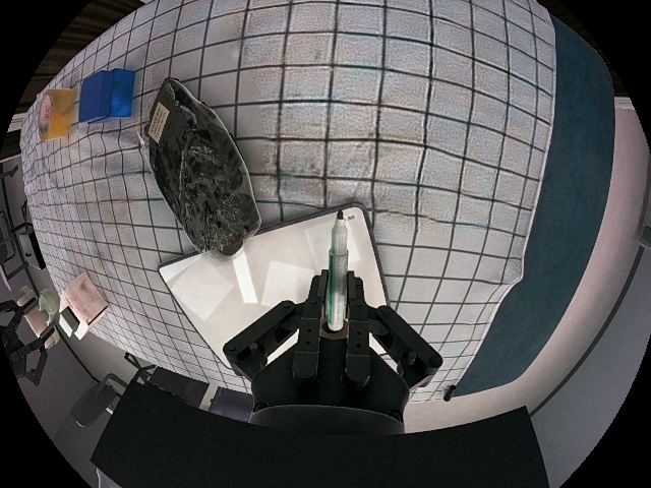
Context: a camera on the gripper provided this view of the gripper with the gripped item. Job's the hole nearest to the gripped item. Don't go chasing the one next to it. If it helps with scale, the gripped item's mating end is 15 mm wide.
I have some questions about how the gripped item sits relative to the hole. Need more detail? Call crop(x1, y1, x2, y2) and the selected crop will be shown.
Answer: crop(280, 260, 390, 370)
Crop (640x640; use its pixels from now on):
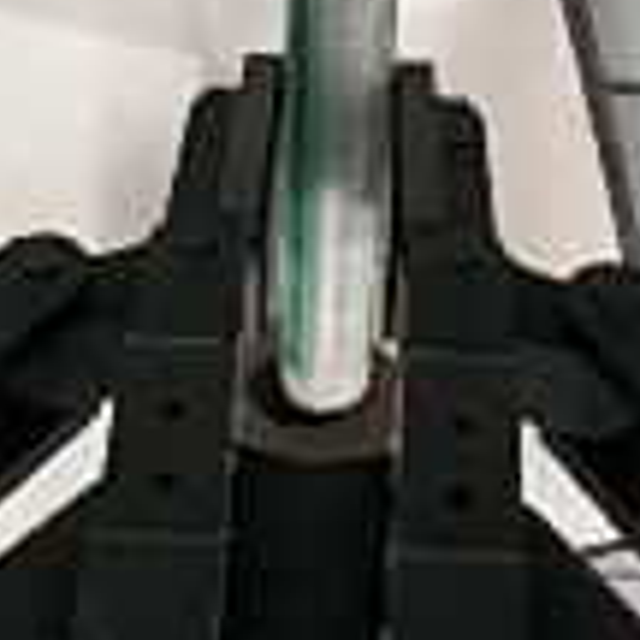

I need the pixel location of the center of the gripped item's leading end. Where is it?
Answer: (324, 380)

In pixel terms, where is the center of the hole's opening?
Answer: (301, 390)

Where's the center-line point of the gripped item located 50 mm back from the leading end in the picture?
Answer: (334, 167)

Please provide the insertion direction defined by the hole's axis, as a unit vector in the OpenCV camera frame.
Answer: [-0.09, 0.90, 0.42]

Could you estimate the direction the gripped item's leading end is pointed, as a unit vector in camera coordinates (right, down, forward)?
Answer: [0.00, 0.86, 0.51]

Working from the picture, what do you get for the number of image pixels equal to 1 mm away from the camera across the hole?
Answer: 3.9

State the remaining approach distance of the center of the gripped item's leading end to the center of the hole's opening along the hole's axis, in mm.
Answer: 4.7 mm

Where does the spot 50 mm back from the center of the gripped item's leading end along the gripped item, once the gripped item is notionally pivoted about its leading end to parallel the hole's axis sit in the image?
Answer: (361, 148)

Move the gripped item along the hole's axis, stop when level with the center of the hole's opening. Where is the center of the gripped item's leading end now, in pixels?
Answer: (320, 399)

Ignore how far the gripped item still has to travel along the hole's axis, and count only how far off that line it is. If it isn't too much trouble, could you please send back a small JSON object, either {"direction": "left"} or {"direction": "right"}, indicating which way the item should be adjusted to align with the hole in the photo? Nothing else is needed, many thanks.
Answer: {"direction": "left"}

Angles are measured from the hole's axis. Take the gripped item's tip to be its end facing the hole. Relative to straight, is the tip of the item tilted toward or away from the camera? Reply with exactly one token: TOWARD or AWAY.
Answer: AWAY

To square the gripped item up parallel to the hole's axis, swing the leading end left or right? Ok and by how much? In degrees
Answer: left, 4°

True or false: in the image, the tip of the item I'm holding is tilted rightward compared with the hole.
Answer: True

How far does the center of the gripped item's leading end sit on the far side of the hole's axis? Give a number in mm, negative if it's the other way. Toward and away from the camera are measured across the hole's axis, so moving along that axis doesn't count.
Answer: -1.5
